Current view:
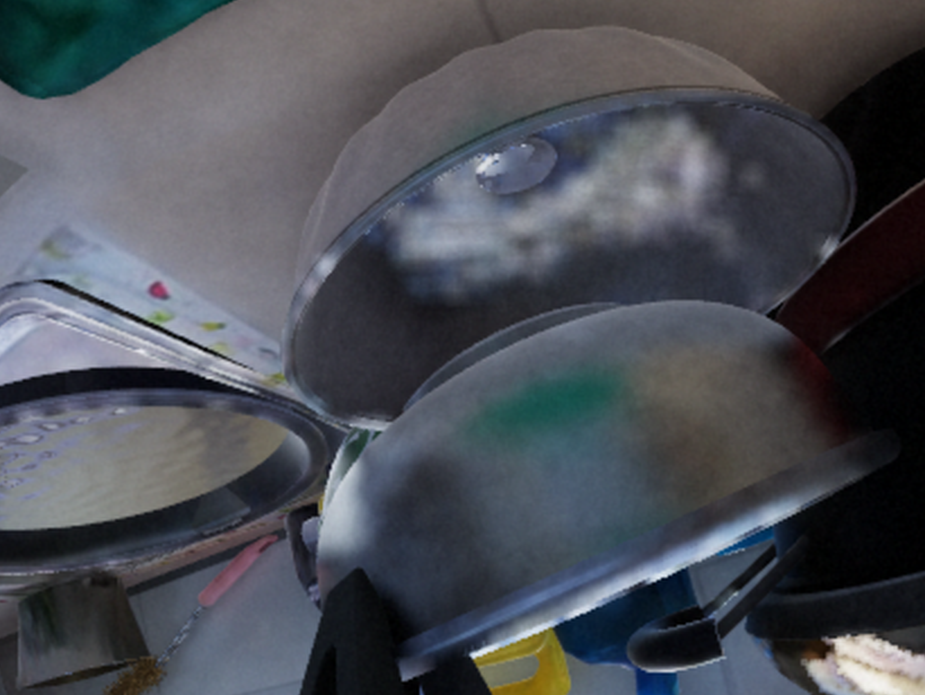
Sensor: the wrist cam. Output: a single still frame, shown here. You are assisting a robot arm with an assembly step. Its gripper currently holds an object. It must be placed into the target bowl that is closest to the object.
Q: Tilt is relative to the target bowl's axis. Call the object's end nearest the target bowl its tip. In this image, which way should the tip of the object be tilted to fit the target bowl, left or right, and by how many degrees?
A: Right, 6.5 degrees
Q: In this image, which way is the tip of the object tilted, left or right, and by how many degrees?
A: Left, 6.5 degrees
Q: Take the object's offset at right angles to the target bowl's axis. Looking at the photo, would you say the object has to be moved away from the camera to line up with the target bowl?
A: Yes
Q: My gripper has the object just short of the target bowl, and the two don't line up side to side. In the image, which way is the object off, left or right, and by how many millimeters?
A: Left, 24.2 mm
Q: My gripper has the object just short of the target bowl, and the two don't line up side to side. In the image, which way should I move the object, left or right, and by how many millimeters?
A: Right, 24.2 mm
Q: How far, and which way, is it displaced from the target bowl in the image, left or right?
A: 24.2 mm left
